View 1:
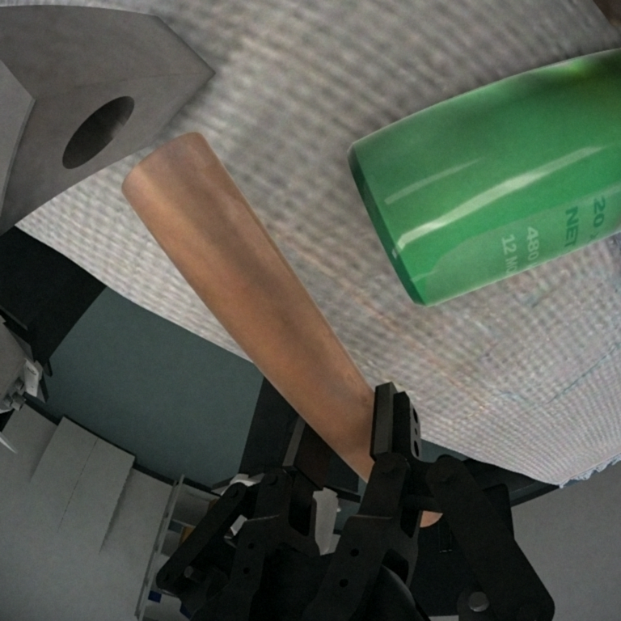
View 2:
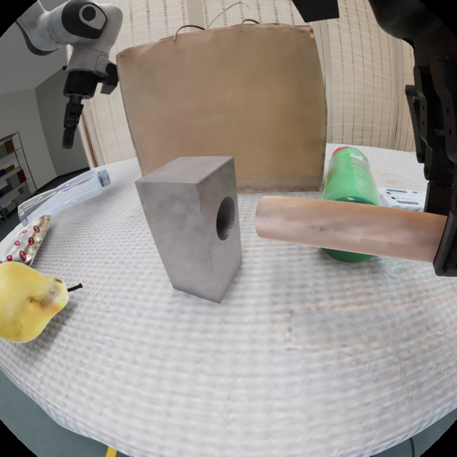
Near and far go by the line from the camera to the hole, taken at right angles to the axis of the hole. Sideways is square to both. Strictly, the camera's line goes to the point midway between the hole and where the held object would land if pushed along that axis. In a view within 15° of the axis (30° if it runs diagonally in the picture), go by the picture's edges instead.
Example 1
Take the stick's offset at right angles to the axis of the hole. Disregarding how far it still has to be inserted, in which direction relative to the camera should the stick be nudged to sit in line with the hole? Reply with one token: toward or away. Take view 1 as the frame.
away

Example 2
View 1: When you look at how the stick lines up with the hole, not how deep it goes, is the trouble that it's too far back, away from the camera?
No

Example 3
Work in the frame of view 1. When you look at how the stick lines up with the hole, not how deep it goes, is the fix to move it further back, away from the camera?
Yes

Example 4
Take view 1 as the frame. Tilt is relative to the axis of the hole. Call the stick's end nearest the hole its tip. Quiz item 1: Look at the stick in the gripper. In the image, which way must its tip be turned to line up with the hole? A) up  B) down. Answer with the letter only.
B

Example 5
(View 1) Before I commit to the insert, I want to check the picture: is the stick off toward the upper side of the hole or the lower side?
It's off toward the upper side in the picture.

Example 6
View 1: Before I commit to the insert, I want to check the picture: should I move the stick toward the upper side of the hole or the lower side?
Move it toward the lower side in the picture.
